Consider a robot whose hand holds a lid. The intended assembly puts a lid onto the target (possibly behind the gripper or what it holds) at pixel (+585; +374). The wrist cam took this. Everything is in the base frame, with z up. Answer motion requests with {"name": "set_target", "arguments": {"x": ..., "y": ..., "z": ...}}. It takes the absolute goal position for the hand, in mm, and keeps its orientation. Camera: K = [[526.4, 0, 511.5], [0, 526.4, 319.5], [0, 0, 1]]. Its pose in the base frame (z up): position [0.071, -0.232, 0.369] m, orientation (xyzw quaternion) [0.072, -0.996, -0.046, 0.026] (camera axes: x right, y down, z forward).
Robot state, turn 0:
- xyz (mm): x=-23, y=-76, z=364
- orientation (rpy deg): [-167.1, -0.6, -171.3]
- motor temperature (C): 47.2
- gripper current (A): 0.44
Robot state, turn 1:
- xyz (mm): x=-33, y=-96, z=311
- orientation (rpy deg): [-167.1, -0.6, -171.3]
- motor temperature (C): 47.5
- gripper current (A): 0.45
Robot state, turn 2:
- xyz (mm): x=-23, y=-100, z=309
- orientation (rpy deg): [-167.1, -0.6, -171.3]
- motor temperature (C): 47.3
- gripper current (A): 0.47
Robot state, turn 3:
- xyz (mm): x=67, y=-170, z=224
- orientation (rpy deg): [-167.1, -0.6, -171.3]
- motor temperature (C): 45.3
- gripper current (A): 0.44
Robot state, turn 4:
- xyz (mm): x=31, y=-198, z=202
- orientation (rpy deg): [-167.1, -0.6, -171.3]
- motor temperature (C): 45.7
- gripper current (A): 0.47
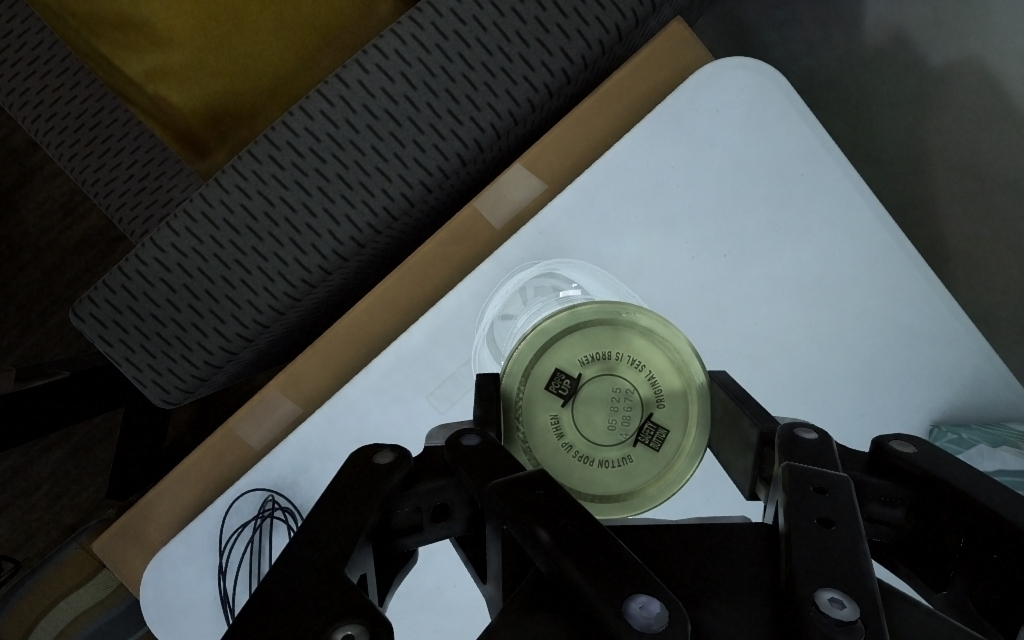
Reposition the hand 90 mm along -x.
{"name": "set_target", "arguments": {"x": -59, "y": -198, "z": 202}}
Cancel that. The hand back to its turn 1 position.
{"name": "set_target", "arguments": {"x": -33, "y": -96, "z": 311}}
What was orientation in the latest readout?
[-167.1, -0.6, -171.3]
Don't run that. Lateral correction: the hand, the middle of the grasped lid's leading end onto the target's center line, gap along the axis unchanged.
{"name": "set_target", "arguments": {"x": 29, "y": -201, "z": 202}}
